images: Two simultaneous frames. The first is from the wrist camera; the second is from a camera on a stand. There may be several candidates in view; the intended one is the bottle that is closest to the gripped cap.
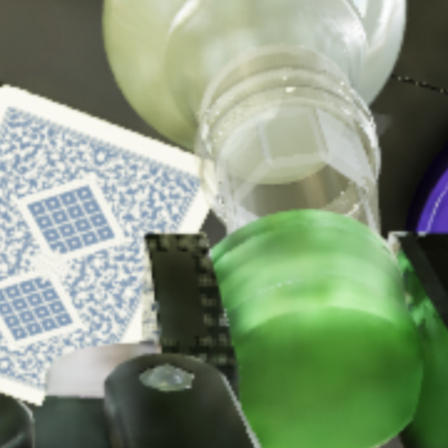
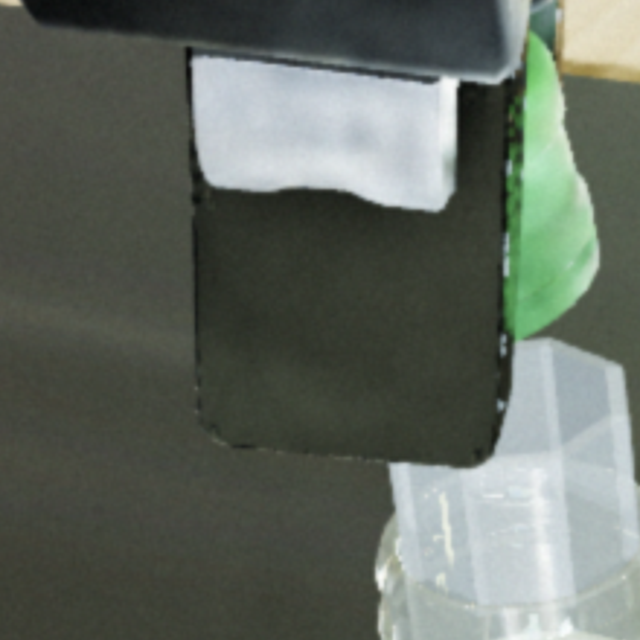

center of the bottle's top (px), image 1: (302, 221)
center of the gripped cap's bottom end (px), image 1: (295, 290)
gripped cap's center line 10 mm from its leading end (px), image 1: (307, 346)
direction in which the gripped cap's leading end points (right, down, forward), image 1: [0.00, -0.61, 0.79]
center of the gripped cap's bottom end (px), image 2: (442, 286)
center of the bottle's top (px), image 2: (506, 401)
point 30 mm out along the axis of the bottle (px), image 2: (465, 48)
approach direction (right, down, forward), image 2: [0.01, 0.82, 0.57]
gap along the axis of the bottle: 9.4 mm
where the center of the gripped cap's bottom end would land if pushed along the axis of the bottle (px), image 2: (455, 390)
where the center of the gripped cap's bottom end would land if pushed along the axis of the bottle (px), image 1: (286, 251)

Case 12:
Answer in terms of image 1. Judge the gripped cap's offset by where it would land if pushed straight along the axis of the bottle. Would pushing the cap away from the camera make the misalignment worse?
Yes

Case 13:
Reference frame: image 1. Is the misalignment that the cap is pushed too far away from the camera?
Yes

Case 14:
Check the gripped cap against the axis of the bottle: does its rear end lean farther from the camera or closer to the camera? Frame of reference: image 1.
farther

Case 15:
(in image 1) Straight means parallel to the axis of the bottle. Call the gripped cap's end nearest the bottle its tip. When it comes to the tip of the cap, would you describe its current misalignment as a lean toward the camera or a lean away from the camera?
Toward

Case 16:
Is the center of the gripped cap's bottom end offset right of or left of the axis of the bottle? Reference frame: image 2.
left

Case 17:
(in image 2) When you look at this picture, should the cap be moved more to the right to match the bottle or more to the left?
right
